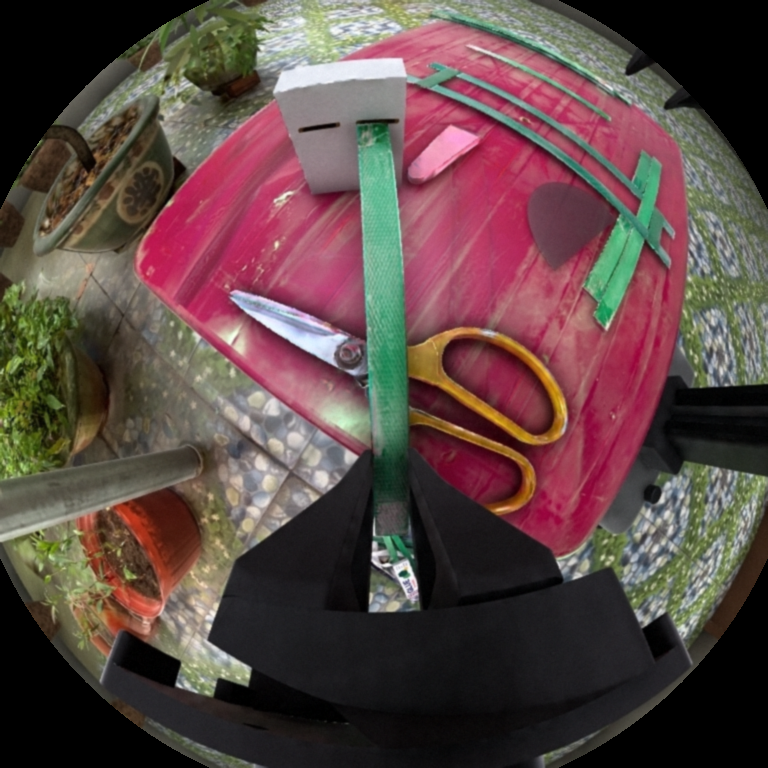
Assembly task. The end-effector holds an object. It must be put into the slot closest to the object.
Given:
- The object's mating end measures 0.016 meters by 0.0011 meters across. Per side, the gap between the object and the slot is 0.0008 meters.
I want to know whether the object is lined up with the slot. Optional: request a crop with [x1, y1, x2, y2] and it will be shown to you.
[310, 90, 430, 210]
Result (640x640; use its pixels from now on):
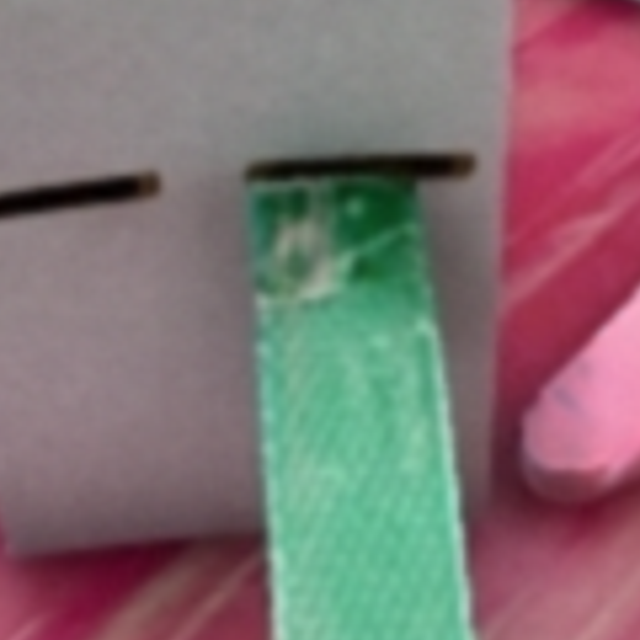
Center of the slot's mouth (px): x=359, y=168
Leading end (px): x=332, y=181
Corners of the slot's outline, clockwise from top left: x=264, y=164, x=454, y=155, x=454, y=176, x=266, y=185
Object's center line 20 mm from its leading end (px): x=339, y=322
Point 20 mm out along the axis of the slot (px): x=367, y=289
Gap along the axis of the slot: 0.15 cm
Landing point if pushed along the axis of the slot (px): x=332, y=173
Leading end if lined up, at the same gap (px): x=360, y=176

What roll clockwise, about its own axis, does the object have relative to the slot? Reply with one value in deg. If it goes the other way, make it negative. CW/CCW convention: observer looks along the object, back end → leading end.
1

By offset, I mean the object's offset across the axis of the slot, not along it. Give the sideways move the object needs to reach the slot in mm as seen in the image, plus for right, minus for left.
+2.6 mm

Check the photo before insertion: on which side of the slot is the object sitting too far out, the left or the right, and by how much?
The left, 2.6 mm

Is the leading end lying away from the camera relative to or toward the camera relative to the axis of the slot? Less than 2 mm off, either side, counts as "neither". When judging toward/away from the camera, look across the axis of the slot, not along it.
neither

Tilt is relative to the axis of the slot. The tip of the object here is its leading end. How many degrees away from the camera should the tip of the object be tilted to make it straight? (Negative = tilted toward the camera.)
7°

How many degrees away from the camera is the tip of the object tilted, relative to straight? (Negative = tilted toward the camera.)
-7°
